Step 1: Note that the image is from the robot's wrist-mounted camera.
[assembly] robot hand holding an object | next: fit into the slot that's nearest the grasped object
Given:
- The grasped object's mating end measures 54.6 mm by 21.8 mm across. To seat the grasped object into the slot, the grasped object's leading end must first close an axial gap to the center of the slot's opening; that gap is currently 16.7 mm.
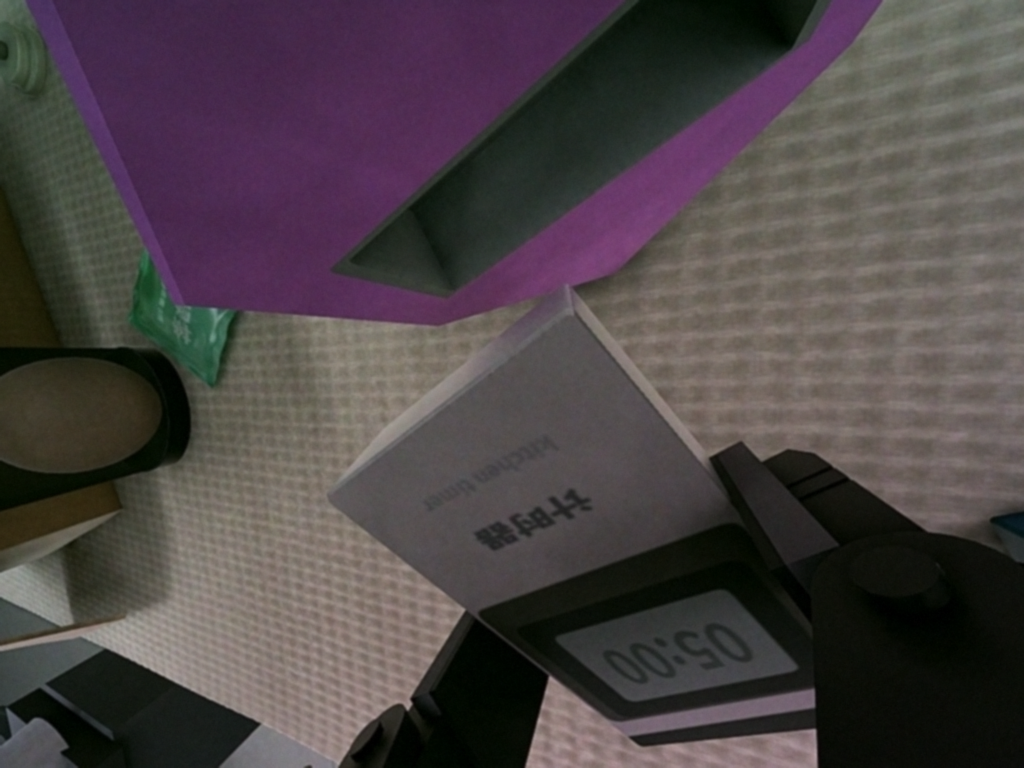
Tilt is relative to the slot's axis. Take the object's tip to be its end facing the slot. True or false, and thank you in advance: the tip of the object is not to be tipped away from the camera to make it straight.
False
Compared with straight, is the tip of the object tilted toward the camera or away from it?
The tip is tilted 19° toward the camera.
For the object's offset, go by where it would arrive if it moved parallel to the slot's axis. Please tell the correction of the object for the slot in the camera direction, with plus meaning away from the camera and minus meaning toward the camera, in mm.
-15 mm
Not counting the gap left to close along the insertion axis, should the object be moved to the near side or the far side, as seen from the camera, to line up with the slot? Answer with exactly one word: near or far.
near
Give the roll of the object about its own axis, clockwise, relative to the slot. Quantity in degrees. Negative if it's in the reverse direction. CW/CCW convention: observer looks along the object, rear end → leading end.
1
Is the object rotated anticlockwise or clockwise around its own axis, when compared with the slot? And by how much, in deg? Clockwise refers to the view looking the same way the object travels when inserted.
clockwise, 1°
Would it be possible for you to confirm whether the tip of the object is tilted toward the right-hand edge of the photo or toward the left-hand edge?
It is tilted toward the left-hand edge.
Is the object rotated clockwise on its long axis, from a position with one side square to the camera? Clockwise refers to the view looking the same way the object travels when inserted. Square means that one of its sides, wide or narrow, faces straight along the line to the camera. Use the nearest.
no
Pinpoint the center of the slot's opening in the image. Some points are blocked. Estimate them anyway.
(576, 151)
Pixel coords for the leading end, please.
(444, 388)
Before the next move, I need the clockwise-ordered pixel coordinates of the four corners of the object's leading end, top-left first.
(380, 431), (566, 280), (570, 305), (321, 497)
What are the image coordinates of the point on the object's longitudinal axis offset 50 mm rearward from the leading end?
(605, 557)
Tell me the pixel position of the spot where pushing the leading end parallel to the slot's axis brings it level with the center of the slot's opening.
(403, 306)
